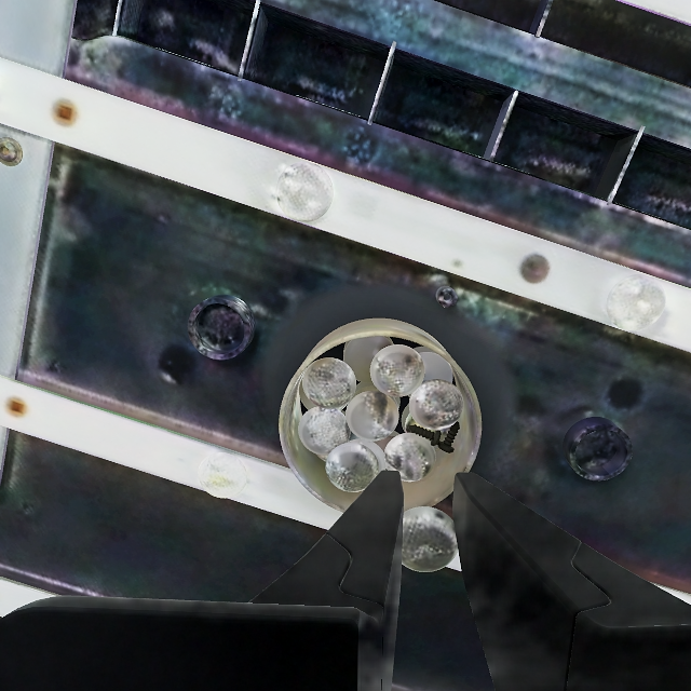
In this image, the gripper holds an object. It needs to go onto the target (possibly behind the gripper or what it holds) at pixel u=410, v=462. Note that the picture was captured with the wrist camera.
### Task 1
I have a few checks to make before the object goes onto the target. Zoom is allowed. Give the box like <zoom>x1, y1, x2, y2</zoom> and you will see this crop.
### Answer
<zoom>310, 420, 480, 590</zoom>
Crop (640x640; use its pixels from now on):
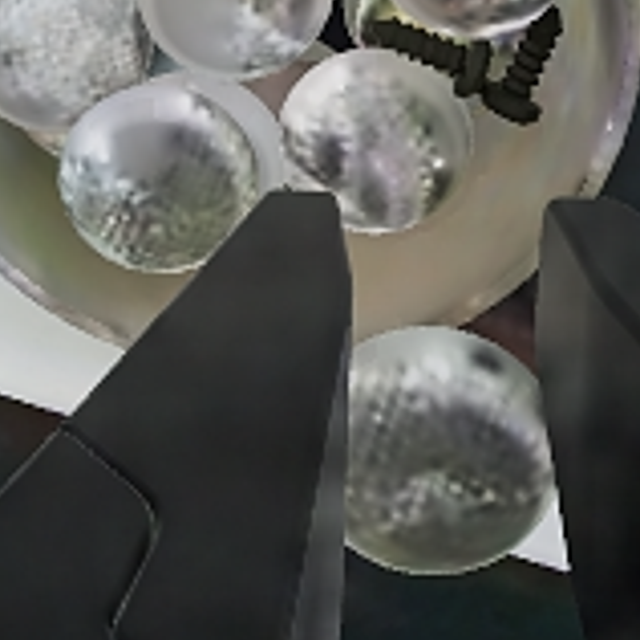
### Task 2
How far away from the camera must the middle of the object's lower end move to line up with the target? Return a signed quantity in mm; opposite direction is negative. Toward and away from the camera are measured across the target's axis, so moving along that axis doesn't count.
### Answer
-0.2
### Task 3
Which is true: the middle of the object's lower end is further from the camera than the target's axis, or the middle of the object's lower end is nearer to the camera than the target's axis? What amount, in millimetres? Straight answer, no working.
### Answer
Further, 0.2 mm
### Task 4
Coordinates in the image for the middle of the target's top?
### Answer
[377, 162]
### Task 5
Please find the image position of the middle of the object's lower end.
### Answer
[428, 441]
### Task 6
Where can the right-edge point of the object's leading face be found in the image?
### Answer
[560, 426]
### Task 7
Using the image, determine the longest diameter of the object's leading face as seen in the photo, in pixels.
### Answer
264 px
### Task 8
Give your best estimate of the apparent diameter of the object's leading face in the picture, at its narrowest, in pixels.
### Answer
233 px
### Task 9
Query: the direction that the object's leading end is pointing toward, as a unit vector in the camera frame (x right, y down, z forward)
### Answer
[0.07, -0.22, 0.97]
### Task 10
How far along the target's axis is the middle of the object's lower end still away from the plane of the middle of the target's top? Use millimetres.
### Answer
34.6 mm
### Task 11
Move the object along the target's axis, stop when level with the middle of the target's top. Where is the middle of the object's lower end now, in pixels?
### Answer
[383, 163]
